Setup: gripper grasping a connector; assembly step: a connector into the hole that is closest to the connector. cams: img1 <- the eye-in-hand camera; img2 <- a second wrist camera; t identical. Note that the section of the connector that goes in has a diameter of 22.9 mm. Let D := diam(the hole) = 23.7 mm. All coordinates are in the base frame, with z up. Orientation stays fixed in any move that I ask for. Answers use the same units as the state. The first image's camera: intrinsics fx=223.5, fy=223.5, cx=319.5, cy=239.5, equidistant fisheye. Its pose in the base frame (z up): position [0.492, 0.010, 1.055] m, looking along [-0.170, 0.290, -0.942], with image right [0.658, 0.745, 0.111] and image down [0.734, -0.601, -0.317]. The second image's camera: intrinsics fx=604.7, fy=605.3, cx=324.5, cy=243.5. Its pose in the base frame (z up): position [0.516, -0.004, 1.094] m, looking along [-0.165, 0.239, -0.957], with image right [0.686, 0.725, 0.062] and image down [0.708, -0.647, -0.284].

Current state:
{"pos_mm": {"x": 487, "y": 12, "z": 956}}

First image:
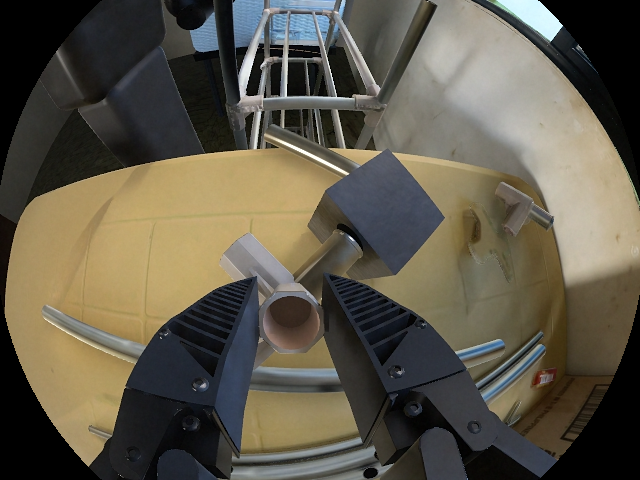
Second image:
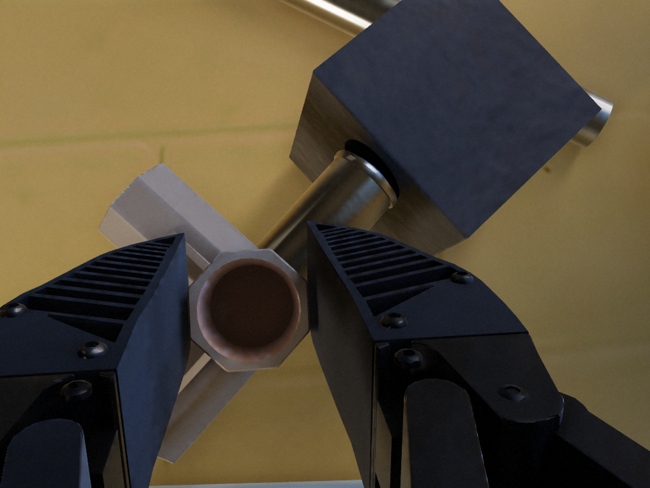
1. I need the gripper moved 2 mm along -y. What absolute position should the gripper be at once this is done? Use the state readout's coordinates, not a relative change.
{"x": 487, "y": 10, "z": 956}
